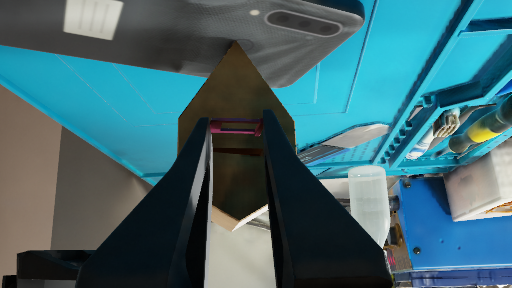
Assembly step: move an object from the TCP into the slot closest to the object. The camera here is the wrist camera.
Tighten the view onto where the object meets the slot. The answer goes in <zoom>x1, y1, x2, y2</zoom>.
<zoom>180, 90, 290, 200</zoom>
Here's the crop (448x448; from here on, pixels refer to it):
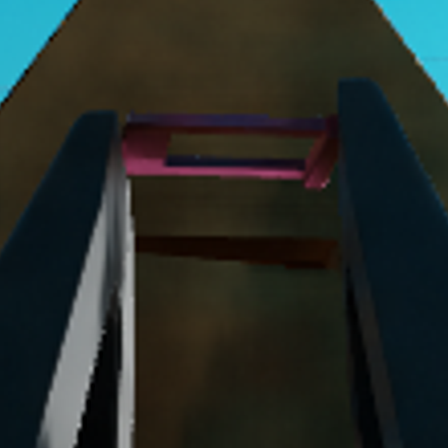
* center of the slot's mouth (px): [237, 252]

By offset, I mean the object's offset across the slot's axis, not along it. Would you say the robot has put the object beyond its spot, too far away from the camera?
Yes

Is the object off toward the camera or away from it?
away

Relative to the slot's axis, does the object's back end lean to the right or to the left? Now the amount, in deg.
0 deg

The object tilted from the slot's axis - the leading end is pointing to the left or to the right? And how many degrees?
0 deg
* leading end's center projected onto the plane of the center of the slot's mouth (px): [207, 213]
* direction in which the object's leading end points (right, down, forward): [-0.17, 0.31, 0.94]
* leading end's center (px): [220, 176]

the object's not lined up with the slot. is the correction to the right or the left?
to the right

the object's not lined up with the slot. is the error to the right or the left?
to the left

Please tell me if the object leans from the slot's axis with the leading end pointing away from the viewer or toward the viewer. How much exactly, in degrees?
1 deg toward
